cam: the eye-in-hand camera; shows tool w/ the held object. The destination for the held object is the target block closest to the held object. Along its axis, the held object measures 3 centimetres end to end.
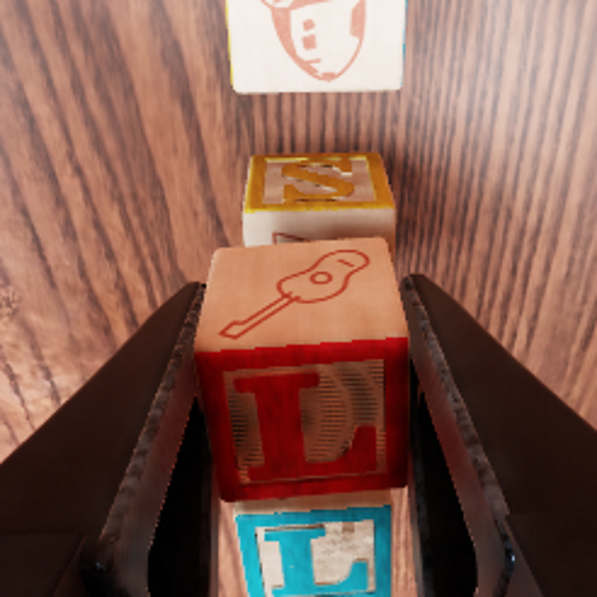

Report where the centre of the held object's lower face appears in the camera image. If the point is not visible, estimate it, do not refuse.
(305, 311)

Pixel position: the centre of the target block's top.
(320, 276)

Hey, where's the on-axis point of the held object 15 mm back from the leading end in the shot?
(307, 362)

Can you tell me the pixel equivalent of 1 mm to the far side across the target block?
4.2

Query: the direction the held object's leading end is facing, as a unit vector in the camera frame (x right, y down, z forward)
[-0.06, -0.47, 0.88]

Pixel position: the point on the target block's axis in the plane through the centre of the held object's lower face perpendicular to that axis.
(323, 314)

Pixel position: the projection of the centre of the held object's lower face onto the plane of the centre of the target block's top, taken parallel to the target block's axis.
(305, 273)

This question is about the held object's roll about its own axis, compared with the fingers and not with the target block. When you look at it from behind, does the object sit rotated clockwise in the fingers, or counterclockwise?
counterclockwise

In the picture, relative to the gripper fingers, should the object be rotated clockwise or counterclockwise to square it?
It should be rotated clockwise.

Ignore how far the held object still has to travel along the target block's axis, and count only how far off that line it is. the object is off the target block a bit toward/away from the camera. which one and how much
toward, 0.9 mm

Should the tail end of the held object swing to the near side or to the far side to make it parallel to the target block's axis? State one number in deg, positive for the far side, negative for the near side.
1.0

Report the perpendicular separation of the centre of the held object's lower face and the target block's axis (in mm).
3.3
